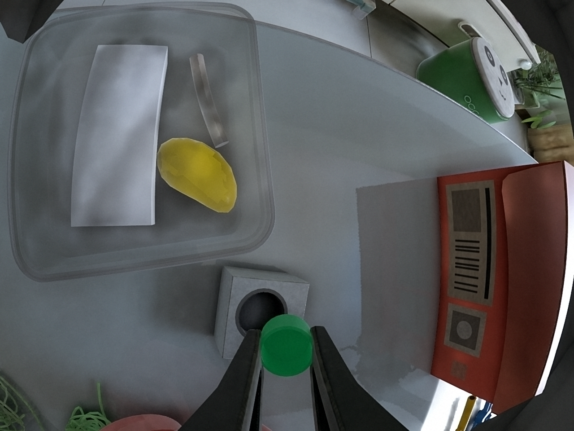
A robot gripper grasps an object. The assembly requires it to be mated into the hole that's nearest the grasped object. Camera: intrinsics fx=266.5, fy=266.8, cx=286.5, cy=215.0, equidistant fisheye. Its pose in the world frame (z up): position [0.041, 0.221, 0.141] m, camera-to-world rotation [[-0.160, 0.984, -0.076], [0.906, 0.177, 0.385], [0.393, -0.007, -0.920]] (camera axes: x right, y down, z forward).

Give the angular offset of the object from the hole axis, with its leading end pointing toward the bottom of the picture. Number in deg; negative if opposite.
-0.6
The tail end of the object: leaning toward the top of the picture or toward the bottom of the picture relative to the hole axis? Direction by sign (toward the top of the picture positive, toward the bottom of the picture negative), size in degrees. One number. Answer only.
-0.6
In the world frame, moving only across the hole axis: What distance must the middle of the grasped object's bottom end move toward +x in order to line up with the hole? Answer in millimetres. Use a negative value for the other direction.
-1.4
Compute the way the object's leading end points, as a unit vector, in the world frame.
[-0.08, 0.37, -0.93]
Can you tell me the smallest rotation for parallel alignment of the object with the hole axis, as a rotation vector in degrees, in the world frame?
[-22, -4, 0]
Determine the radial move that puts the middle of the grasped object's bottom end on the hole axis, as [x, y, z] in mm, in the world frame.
[-1.4, -2.8, 0.0]
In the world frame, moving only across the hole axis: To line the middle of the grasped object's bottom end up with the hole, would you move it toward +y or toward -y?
-y
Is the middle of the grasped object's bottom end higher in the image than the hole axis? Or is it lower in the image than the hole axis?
lower
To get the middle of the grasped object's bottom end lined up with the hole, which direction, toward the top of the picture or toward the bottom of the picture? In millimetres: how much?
up, 1.9 mm
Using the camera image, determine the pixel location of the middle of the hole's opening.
(262, 316)
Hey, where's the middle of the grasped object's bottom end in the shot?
(286, 338)
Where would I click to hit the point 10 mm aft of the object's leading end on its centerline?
(286, 350)
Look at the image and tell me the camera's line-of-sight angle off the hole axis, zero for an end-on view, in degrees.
27.2°
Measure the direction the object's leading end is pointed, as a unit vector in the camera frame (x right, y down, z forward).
[-0.02, 0.00, 1.00]
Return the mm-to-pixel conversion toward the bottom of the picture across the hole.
1.9
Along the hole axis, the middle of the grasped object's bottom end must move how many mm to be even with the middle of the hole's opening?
23.2 mm
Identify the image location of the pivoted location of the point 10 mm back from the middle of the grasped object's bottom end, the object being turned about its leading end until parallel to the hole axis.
(296, 349)
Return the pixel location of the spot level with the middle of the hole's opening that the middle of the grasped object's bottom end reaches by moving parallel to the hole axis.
(267, 319)
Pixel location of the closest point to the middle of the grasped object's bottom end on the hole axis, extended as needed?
(280, 335)
